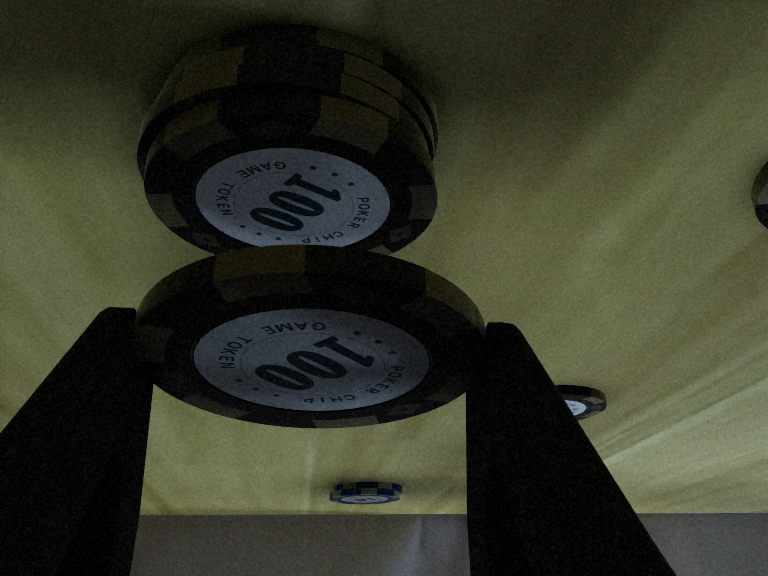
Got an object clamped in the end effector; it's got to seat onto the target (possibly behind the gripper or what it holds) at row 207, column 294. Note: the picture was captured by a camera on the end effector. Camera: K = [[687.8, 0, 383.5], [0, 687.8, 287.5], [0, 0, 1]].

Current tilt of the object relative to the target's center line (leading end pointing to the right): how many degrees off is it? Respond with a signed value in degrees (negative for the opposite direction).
1.0
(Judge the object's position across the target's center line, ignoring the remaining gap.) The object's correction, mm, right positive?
-3.2 mm
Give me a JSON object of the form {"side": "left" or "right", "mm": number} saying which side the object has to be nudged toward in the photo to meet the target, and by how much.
{"side": "left", "mm": 3.2}
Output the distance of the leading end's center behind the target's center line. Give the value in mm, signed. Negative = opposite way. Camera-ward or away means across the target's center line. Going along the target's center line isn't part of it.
-6.5
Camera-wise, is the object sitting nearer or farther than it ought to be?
nearer
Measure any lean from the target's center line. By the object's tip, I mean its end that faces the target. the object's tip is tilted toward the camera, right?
no
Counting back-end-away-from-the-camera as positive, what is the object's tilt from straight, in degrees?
-6.6 degrees
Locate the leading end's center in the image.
[314, 342]
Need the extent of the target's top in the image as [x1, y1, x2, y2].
[144, 112, 438, 271]
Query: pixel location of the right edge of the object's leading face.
[480, 349]
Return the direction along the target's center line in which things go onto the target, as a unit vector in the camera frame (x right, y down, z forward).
[-0.02, -0.90, 0.43]
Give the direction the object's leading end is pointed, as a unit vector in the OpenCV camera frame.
[-0.01, -0.85, 0.53]
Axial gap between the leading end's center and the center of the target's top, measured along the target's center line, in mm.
22.5 mm
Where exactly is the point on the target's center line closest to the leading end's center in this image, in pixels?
[286, 359]
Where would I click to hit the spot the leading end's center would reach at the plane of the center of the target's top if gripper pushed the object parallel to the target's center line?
[319, 182]
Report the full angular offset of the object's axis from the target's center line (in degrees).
6.6
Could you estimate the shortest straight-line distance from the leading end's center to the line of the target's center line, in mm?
7.2
